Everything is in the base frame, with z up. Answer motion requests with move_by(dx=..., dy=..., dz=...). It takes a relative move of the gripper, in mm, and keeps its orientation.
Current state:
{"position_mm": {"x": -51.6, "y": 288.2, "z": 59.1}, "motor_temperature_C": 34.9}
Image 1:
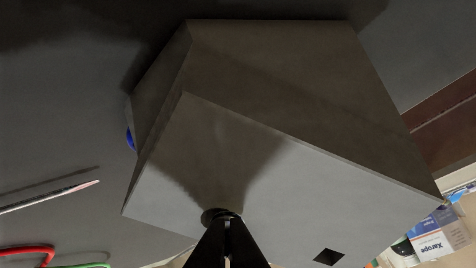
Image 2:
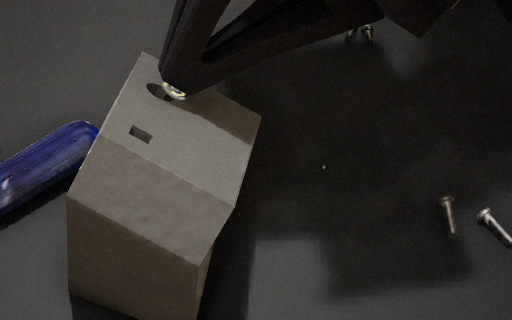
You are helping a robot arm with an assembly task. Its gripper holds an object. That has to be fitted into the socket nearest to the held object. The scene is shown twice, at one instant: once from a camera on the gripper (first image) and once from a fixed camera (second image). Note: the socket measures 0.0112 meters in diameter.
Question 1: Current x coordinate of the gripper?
-51.6
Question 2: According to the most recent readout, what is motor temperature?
34.9 C
